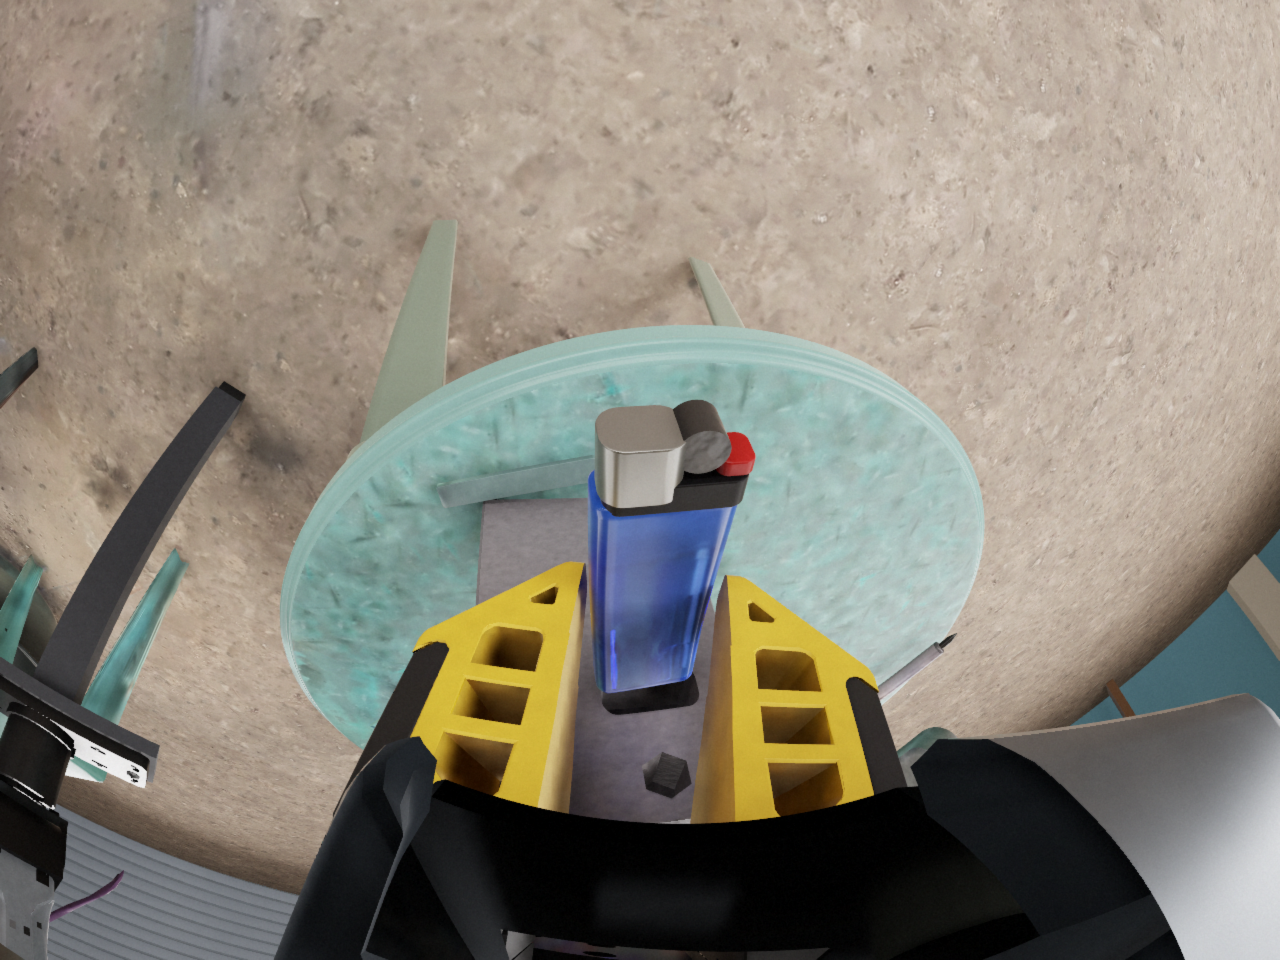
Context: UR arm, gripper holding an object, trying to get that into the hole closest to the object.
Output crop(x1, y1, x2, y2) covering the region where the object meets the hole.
crop(380, 300, 940, 860)
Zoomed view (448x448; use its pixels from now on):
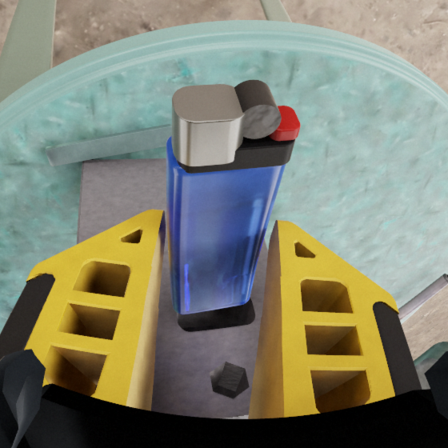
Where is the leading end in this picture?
(210, 296)
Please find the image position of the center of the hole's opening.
(215, 312)
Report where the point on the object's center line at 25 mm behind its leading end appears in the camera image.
(216, 255)
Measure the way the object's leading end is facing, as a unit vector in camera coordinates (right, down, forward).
[-0.06, 0.71, 0.70]
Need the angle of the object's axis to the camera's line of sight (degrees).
26
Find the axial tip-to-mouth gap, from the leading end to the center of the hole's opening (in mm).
15.1
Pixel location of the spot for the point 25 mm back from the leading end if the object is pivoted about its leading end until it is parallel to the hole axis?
(219, 246)
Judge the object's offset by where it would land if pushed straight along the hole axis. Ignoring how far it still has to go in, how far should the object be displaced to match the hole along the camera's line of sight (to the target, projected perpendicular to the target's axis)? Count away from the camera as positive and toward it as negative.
+3.5 mm
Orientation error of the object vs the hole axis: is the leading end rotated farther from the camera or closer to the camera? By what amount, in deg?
7° farther
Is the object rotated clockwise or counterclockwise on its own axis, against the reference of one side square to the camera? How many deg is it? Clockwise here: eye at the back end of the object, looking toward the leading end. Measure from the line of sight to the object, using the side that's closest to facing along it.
18° counterclockwise
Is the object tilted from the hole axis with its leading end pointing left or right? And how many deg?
1° right
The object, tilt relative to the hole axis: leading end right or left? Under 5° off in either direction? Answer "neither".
neither
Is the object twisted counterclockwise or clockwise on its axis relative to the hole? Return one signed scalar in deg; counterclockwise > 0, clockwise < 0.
1
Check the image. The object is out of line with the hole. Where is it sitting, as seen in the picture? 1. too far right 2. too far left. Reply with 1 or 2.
2
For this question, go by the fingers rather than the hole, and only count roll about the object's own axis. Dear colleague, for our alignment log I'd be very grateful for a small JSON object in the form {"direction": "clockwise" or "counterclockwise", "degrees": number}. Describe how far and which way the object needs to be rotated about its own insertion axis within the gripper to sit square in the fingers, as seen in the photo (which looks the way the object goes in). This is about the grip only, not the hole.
{"direction": "clockwise", "degrees": 14}
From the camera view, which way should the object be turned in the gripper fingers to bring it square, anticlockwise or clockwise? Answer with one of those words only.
clockwise
